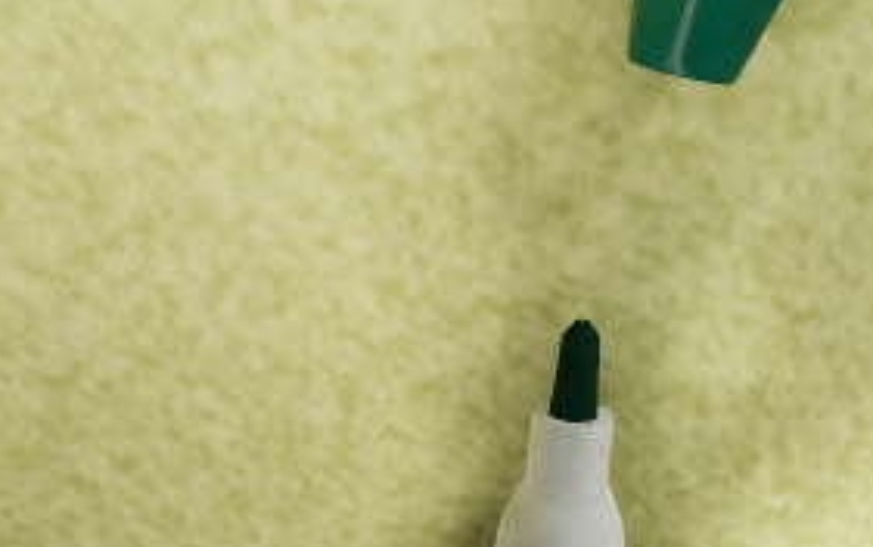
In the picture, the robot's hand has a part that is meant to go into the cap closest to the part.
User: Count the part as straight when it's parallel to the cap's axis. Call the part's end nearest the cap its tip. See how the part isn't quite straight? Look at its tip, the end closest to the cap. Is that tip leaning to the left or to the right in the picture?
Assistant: Left
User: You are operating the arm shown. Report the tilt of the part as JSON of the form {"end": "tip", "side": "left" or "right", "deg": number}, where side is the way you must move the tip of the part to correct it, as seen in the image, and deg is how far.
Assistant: {"end": "tip", "side": "right", "deg": 11}
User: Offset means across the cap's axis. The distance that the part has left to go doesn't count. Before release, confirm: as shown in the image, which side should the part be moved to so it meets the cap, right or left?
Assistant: Right
